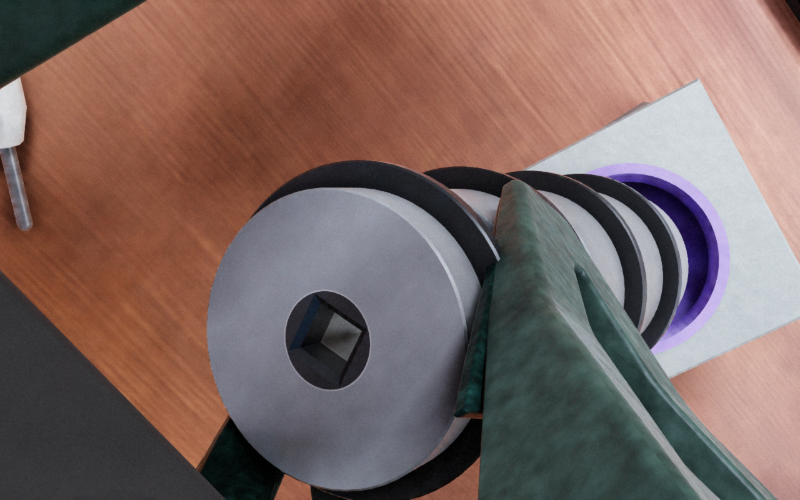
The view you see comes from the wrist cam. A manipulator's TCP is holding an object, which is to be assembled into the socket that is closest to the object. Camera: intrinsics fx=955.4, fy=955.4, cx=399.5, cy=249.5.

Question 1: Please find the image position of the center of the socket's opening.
(628, 259)

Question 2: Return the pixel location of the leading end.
(610, 266)

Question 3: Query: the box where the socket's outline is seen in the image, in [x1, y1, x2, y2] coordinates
[541, 173, 718, 346]

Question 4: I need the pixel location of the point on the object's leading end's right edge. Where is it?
(688, 268)

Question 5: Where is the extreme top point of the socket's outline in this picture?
(628, 173)

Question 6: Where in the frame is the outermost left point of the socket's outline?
(540, 259)

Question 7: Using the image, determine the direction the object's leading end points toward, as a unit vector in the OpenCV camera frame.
[0.46, -0.05, 0.89]

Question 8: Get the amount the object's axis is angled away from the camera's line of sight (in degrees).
15

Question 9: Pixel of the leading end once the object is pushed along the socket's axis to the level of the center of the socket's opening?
(610, 266)

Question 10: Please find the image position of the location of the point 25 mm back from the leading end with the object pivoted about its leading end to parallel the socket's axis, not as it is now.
(610, 267)

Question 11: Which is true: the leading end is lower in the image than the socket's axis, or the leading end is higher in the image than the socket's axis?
Lower

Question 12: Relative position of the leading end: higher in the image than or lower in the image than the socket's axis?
Lower

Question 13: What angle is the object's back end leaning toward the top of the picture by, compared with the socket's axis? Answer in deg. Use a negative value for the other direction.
-4

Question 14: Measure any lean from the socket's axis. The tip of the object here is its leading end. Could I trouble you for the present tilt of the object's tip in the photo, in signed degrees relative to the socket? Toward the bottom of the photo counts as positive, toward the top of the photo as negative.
-4°
